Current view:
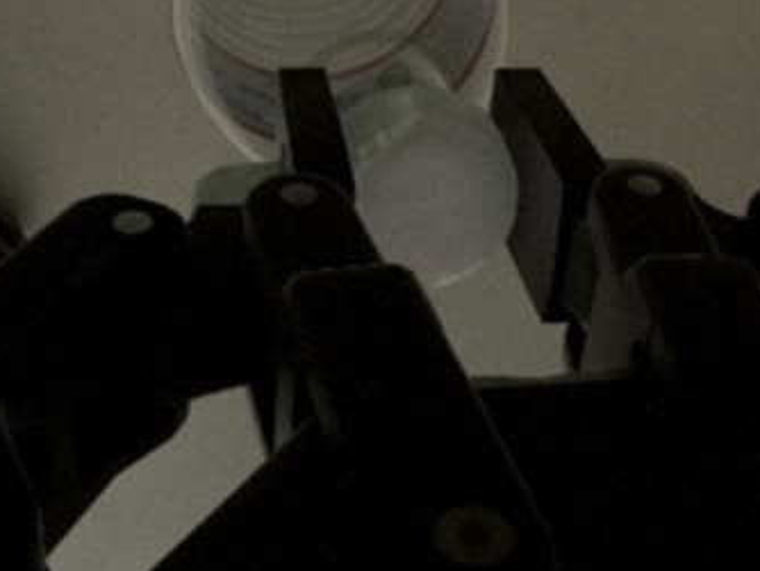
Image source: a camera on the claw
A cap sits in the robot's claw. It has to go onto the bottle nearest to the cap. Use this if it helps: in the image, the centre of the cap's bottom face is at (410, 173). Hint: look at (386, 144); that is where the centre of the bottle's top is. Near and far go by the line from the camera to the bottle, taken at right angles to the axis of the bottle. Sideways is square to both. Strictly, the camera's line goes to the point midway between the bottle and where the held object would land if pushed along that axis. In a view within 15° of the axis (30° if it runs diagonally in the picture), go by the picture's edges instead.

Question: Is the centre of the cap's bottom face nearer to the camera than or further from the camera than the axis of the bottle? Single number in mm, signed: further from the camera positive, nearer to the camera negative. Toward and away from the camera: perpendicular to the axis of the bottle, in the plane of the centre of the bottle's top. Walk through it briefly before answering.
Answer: Leading end at (410, 173), bottle at (386, 144)
Gap along the axis ≈ 2.3 mm
Pushed straight on, it lands at (407, 165)
Its miss has a component of 26.8 px further from the camera
Scale that way ≈ 5.9 px/mm
Offset = 26.8 / 5.9 = 4.5 mm
Final answer: 4.5
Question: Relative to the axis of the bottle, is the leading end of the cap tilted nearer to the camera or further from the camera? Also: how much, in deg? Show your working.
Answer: If it were straight, the cap would be seen about 31° from end-on
It's seen about 30° from end-on
Its back end leans 31 - 30 = 1° nearer to the camera, so its leading end points further from the camera
Final answer: further, 1°
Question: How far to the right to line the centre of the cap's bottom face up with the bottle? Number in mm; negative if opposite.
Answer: -2.0
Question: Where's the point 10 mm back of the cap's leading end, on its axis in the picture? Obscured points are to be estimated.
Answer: (422, 207)
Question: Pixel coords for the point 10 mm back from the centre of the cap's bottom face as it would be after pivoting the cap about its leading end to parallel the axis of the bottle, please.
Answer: (423, 207)
